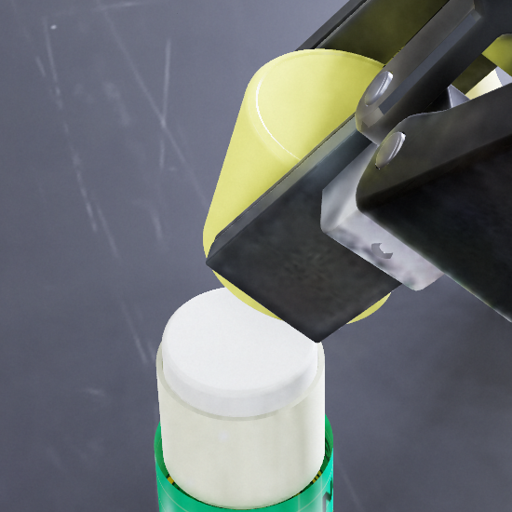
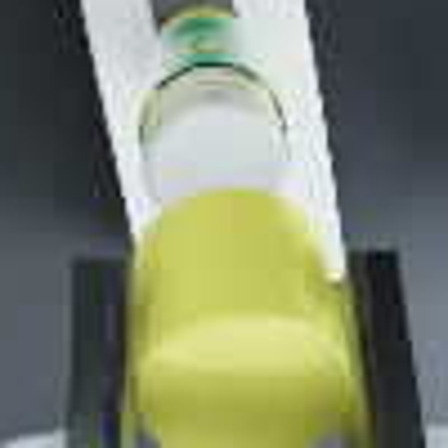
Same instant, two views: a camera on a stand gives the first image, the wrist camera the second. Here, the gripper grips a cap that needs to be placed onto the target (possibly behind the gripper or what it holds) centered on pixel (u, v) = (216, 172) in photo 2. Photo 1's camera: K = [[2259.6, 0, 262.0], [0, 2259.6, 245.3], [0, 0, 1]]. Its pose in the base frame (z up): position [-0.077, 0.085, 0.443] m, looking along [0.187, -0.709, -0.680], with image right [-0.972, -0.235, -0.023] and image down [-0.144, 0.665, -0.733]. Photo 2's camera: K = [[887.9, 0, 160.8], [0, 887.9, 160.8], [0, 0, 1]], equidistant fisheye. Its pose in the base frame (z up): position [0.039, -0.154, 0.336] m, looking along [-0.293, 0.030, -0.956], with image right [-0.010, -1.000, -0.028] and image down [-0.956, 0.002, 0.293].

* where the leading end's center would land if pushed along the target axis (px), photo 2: (224, 224)
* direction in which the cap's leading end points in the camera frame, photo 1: [-0.22, 0.69, 0.68]
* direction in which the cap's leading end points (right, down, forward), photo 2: [0.00, -0.52, 0.85]
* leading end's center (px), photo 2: (228, 266)
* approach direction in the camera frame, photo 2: [0.03, -0.29, 0.96]
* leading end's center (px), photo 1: (299, 253)
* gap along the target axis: 18.8 mm
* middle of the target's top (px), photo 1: (239, 337)
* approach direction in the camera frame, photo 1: [0.02, 0.73, 0.68]
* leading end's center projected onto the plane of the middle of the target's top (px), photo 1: (301, 340)
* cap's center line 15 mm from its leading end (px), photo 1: (323, 183)
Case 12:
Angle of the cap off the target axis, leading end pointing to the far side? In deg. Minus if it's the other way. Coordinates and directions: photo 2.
-14.4
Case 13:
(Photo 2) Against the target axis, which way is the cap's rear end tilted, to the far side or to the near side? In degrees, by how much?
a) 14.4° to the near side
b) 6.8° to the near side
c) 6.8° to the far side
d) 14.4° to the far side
d
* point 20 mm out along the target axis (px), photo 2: (220, 211)
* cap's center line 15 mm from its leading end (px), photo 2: (235, 330)
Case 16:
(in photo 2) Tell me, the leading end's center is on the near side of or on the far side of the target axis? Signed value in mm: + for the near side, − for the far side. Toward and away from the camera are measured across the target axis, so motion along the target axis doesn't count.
-9.8
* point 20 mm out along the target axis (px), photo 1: (235, 245)
